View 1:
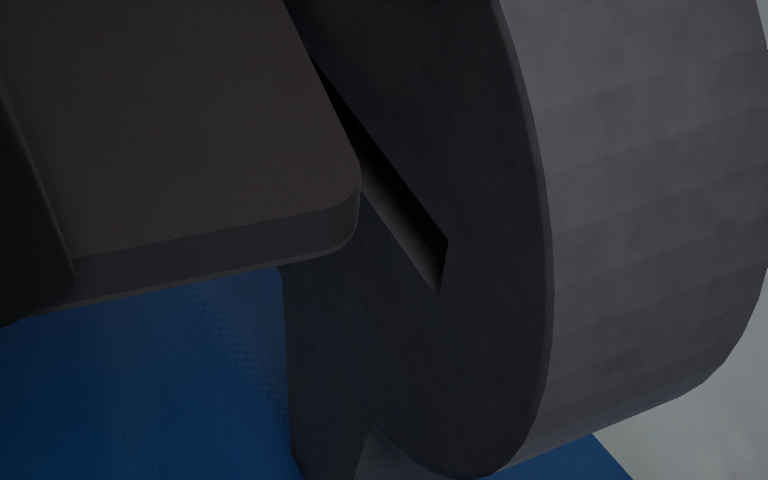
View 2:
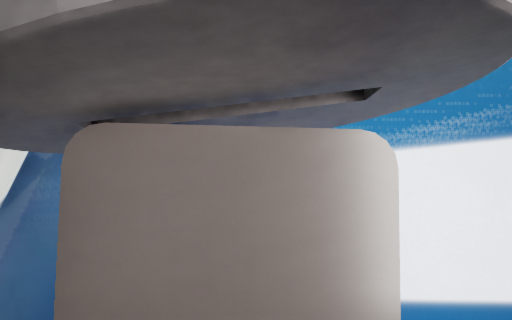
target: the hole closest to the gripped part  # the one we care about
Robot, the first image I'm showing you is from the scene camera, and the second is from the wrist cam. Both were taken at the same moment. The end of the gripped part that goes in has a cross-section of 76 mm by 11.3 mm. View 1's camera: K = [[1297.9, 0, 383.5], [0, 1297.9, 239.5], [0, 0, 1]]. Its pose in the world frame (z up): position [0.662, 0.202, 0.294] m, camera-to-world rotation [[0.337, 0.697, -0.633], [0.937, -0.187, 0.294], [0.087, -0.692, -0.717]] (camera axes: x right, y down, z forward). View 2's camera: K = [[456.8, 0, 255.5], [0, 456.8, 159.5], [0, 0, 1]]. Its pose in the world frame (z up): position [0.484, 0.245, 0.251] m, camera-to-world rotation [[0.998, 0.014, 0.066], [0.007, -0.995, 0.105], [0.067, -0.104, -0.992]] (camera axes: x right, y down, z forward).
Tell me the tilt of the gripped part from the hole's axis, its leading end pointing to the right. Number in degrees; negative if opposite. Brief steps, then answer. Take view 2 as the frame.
Leading end at (234, 129)
30 mm back along its center line: (232, 256)
If it were straight, that would be at (251, 255)
The difference has a component of 18.9 px to the left
At about 4.28 px/mm, that's 18.9 / 4.28 = 4.4 mm
Its tail end leans asin(4.4 / 30) = 8° that way, so its leading end points to the right
Answer: +8

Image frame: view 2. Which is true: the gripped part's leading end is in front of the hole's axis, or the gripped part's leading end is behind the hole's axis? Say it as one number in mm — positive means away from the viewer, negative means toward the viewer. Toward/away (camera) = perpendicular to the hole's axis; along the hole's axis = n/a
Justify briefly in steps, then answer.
View 2: leading end at (234, 129), hole at (232, 110)
View 1: leading end at (306, 77), hole at (341, 130)
Let g be the gap along the axis, d the offset away from view 2's camera, and s the offset to the right in view 2
s ≈ -0.1 mm
In view 2 it looks 4.6 mm out along the axis: 0.98 g + 0.21 d = 4.6
In view 1 it looks -11.0 mm across the axis (down is positive): 0.73 d + 0.68 s = -11.0
Solving: g = 7.9 mm, d = -15.0 mm
Answer: -15.0

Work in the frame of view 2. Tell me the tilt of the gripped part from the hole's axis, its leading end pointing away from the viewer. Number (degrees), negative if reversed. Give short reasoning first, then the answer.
Leading end at (234, 129)
30 mm back along its center line: (232, 256)
If it were straight, that would be at (251, 255)
The difference has a component of 0.1 px away from the viewer
At about 0.48 px/mm, that's 0.1 / 0.48 = 0.2 mm
Its tail end leans asin(0.2 / 30) = 0° that way
Answer: 0

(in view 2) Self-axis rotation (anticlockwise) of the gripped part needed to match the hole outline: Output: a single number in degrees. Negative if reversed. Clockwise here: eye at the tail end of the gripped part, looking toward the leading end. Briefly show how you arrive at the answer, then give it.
Across its leading end, its midline runs from (91, 125) to (371, 133)
Matched to the hole, that would run from (91, 126) to (372, 132)
So it's rolled about 1° clockwise
Answer: +1
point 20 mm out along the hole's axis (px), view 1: (246, 157)
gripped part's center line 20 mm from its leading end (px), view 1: (199, 95)
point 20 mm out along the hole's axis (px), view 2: (242, 183)
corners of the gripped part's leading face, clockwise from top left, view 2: (83, 121), (379, 129), (364, 136), (97, 129)
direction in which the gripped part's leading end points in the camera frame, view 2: [0.01, -1.00, 0.09]
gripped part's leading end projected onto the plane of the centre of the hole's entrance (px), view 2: (230, 97)
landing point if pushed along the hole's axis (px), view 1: (344, 67)

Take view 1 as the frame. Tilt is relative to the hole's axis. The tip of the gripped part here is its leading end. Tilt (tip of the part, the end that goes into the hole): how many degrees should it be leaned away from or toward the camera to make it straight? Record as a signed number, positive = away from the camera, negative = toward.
7°

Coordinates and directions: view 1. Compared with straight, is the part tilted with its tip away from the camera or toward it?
It's tilted with its tip toward the camera.
